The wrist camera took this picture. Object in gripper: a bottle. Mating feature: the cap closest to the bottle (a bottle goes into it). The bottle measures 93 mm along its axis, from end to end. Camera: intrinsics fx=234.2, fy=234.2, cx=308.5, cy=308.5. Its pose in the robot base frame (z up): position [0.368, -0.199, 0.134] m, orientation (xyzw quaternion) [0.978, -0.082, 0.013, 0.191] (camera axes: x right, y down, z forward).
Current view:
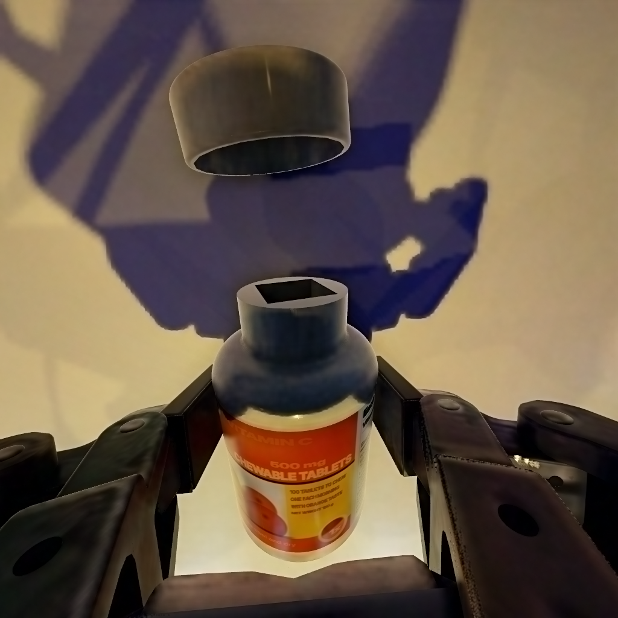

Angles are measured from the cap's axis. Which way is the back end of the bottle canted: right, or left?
It's canted left.
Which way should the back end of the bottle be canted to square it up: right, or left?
It should be canted right.
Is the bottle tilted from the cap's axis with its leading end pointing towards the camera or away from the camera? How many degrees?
1° away
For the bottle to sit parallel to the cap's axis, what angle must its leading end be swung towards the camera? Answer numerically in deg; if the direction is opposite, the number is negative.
1
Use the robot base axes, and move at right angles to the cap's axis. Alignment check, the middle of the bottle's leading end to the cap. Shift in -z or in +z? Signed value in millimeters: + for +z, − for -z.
2
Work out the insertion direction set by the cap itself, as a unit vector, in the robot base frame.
[0.03, 1.00, 0.00]
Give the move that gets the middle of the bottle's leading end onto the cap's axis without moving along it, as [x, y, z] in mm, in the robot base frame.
[-0.4, 0.0, 2.2]
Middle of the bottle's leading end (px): [293, 289]
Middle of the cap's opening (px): [271, 160]
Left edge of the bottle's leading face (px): [237, 291]
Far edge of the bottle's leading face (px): [290, 276]
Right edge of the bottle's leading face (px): [346, 286]
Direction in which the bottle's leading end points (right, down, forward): [-0.02, -0.93, -0.36]
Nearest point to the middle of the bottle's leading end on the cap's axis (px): [291, 291]
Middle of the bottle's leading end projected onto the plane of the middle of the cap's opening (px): [273, 161]
